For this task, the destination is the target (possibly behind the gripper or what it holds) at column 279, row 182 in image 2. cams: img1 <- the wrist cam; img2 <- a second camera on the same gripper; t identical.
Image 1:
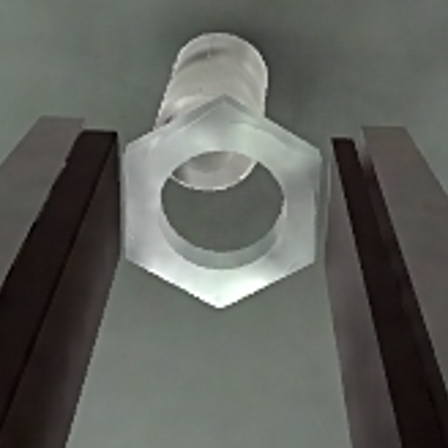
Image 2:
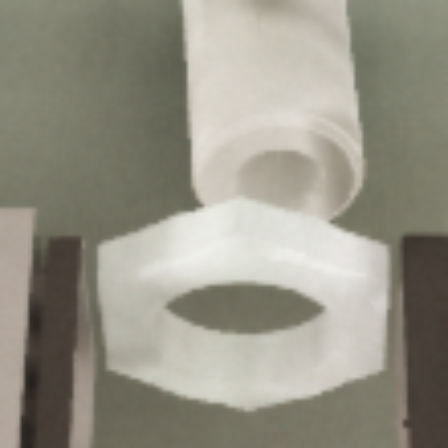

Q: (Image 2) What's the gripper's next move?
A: Tilt the gripped object's tail end 4.2° to the right and 9.2° toward the viewer, pivoting on its leading end. Shift the gripped object 3 mm to the right. Then slide it straight on.
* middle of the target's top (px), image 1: [204, 147]
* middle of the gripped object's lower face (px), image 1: [222, 196]
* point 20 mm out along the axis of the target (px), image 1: [178, 264]
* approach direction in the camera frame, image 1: [0.03, -0.48, 0.88]
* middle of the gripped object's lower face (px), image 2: [245, 284]
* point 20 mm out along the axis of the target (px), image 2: [299, 423]
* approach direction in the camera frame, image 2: [-0.08, -0.74, 0.67]
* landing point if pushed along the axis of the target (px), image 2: [238, 182]
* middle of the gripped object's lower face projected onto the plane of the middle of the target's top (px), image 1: [230, 150]
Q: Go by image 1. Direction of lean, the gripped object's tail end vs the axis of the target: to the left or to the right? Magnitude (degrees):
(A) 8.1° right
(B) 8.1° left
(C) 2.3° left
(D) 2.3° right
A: D
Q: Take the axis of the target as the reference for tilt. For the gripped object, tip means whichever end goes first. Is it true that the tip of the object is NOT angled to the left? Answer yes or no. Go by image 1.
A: no
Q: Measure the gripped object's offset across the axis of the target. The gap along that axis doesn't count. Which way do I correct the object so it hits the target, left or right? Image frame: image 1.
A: left
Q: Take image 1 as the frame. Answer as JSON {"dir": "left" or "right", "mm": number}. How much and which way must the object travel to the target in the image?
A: {"dir": "left", "mm": 3}
